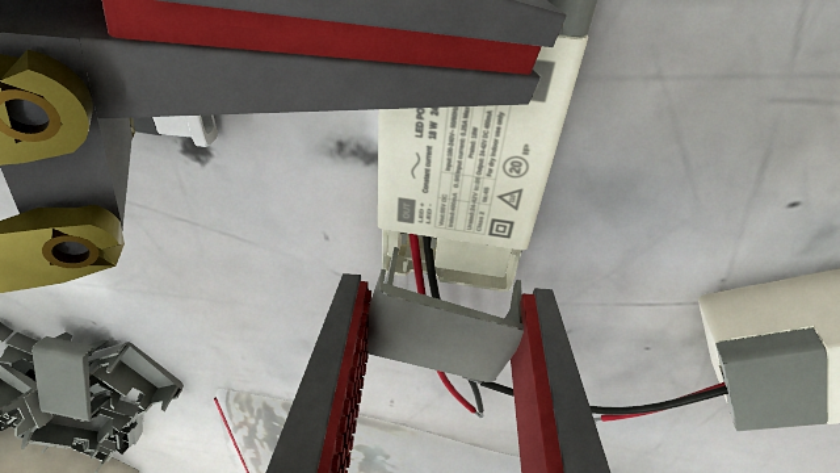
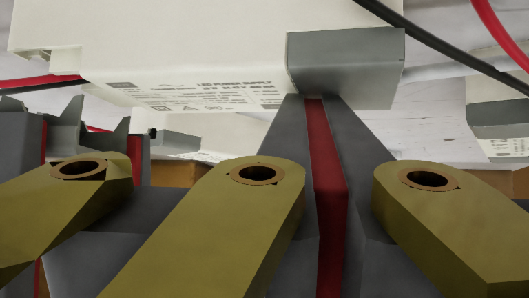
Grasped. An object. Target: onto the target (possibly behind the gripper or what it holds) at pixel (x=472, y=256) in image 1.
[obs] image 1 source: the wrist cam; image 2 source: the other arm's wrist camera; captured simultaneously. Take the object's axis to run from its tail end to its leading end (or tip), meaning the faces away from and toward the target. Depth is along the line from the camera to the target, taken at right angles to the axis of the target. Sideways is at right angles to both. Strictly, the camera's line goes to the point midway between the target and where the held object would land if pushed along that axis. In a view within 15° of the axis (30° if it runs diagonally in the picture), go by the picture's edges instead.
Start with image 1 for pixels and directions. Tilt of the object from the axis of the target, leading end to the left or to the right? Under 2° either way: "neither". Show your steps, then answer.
Leading end at [446, 290]
10 mm back along its center line: [444, 317]
If it were straight, that would be at [442, 317]
The difference has a component of 2.7 px to the right
At about 3.78 px/mm, that's 2.7 / 3.78 = 0.7 mm
Its tail end leans asin(0.7 / 10) = 4° that way, so its leading end points to the left
So: Left
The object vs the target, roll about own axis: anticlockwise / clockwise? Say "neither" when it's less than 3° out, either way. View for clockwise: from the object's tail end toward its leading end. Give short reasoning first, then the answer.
Across its leading end, its midline runs from [384, 274] to [505, 305]
Matched to the target, that would run from [383, 283] to [509, 296]
So it's rolled about 12° clockwise
So: Clockwise
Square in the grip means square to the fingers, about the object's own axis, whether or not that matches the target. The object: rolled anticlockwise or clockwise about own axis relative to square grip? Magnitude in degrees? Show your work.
Across its leading end, its midline runs from [384, 274] to [505, 305]
Square in the fingers, that would run from [383, 284] to [509, 296]
So it's rolled about 13° clockwise
So: 13° clockwise
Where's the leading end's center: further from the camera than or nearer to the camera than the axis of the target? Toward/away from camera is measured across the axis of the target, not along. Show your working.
Image 1: leading end at [446, 290], target at [472, 256]
Image 2: leading end at [75, 105], target at [118, 98]
Let g be the gap along the axis, d the offset away from image 1's camera, and s the offset to the right in image 1
s ≈ -6.0 mm
In image 1 it looks 10.1 mm out along the axis: 0.67 g + 0.74 d + 0.03 s = 10.1
In image 2 it looks 3.9 mm out along the axis: 0.97 g + 0.15 d + 0.19 s = 3.9
Solving: g = 3.5 mm, d = 10.7 mm
So: Further
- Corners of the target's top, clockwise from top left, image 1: [437, 233], [514, 244], [505, 278], [433, 267]
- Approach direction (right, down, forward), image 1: [0.15, -0.64, 0.75]
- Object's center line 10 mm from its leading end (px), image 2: [73, 137]
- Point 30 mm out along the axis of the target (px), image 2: [108, 192]
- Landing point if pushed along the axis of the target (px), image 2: [77, 94]
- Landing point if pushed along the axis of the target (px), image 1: [447, 281]
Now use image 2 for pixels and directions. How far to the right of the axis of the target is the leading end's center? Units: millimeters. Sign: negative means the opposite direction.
-12.0
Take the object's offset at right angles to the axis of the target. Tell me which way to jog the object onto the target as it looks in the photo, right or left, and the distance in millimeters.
Right, 12.0 millimeters
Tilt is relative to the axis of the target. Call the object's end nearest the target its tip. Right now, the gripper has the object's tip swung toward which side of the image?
Left
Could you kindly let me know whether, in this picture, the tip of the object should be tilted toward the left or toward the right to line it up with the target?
The tip should be tilted toward the right.
